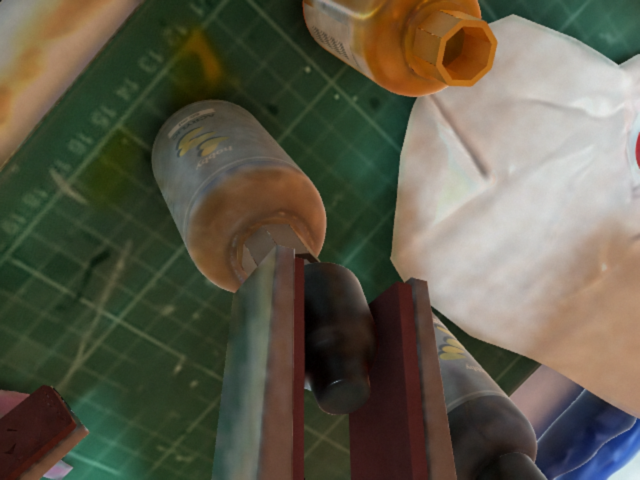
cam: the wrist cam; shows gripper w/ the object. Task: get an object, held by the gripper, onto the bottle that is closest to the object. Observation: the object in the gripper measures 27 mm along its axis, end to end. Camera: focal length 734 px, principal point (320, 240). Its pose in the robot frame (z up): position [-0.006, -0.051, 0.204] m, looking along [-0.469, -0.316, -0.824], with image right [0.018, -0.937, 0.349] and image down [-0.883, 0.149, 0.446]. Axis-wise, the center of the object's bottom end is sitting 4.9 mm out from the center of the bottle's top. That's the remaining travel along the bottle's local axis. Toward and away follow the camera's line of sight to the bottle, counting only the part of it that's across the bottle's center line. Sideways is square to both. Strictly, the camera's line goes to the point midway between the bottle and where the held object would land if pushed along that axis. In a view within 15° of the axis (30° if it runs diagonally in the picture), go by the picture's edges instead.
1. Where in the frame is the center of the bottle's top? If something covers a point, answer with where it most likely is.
(293, 283)

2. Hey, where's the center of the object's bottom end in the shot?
(314, 298)

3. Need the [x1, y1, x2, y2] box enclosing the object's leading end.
[267, 260, 360, 333]

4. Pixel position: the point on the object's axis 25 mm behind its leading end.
(342, 389)

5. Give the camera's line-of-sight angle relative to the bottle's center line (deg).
36°

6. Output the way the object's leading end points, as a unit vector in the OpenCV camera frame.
[-0.20, -0.58, 0.79]

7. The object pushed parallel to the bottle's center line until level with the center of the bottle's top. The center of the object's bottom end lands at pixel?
(306, 286)

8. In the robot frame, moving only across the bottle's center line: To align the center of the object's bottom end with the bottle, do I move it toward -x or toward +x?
+x

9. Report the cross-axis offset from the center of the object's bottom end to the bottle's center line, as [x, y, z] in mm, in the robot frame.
[1.3, 3.0, 0.0]

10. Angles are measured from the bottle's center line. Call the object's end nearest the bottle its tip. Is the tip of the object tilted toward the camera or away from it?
toward

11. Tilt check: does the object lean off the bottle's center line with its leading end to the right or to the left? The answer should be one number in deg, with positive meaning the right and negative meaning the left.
12

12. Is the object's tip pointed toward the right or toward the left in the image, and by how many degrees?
Toward the right, 12°

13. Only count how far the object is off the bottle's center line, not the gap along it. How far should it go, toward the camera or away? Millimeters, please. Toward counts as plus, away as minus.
+2.5 mm

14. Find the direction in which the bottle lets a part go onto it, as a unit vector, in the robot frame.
[0.00, 0.00, -1.00]

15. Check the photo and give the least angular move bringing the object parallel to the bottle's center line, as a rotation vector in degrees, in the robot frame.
[9, 8, 0]
